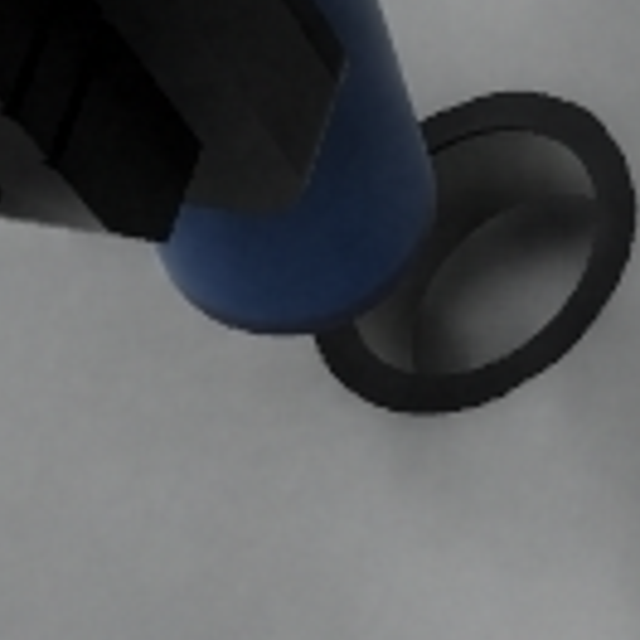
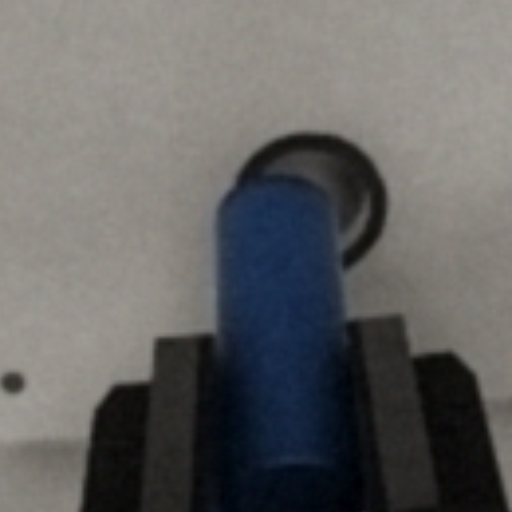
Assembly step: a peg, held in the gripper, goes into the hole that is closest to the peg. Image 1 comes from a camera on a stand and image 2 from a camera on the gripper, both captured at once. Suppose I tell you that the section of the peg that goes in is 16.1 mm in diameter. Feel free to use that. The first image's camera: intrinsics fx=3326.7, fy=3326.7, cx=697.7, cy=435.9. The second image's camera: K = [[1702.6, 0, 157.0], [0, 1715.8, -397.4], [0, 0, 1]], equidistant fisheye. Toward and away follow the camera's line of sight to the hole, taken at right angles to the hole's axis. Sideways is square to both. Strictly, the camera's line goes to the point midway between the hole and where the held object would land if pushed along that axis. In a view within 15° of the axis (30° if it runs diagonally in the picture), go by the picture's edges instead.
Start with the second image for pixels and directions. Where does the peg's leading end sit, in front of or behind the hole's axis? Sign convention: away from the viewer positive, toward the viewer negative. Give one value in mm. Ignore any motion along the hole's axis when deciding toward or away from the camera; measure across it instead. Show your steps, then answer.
The second image: leading end at x=275, y=218, hole at x=309, y=207
The first image: leading end at x=296, y=211, hole at x=469, y=249
Let g be the gap along the axis, d the offset away from the second image's camera, and s the offset to the right in the second image
s ≈ -4.7 mm
In the second image it looks 1.1 mm out along the axis: 0.32 g + 0.95 d + 0.03 s = 1.1
In the first image it looks 8.2 mm out along the axis: 0.67 g - 0.62 d + 0.39 s = 8.2
Solving: g = 12.3 mm, d = -2.8 mm
Final answer: -2.8
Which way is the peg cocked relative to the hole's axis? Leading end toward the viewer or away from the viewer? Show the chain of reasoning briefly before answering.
If it were straight, the peg would be seen about 19° from end-on
It's seen about 40° from end-on
Its back end leans 40 - 19 = 21° away from the viewer, so its leading end points toward the viewer
Final answer: toward
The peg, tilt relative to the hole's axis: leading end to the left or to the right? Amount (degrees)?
1° left
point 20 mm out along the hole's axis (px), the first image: x=295, y=69
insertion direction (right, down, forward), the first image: [0.42, 0.44, 0.79]
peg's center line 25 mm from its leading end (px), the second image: x=284, y=350
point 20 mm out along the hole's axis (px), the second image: x=313, y=256
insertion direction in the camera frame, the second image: [0.06, 0.03, 1.00]
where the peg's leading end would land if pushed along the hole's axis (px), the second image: x=274, y=189
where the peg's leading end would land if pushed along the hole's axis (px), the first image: x=403, y=314
